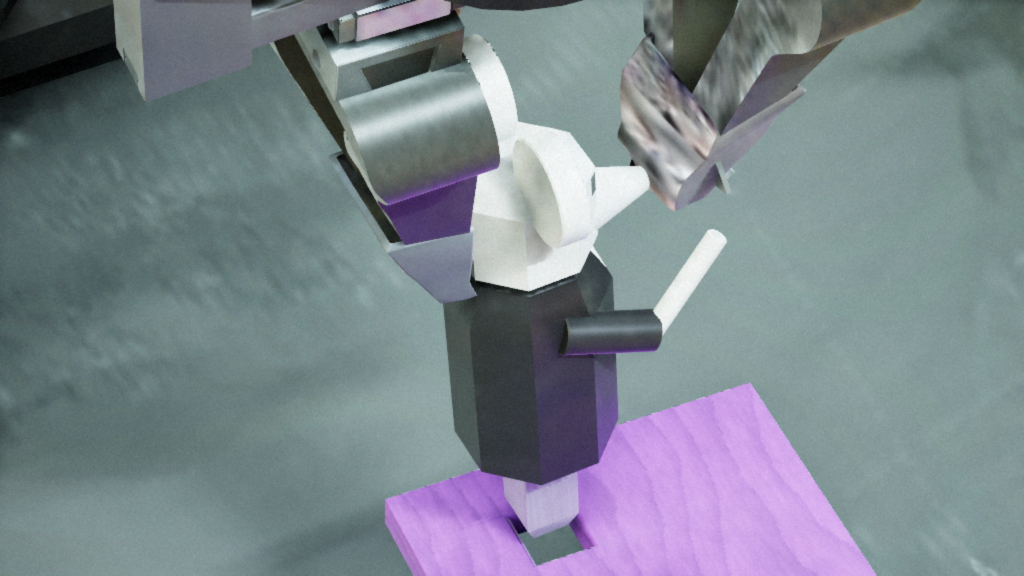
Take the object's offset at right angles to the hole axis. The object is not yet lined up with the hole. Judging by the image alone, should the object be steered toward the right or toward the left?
Toward the right
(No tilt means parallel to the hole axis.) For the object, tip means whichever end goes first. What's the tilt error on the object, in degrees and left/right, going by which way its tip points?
5° right
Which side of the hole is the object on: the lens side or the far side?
the far side
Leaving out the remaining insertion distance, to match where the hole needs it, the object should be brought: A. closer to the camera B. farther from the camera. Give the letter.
A
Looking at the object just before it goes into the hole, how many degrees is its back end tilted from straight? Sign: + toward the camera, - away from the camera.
-2°
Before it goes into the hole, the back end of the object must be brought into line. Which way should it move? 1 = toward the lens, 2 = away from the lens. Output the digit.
1
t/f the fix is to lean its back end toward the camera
true
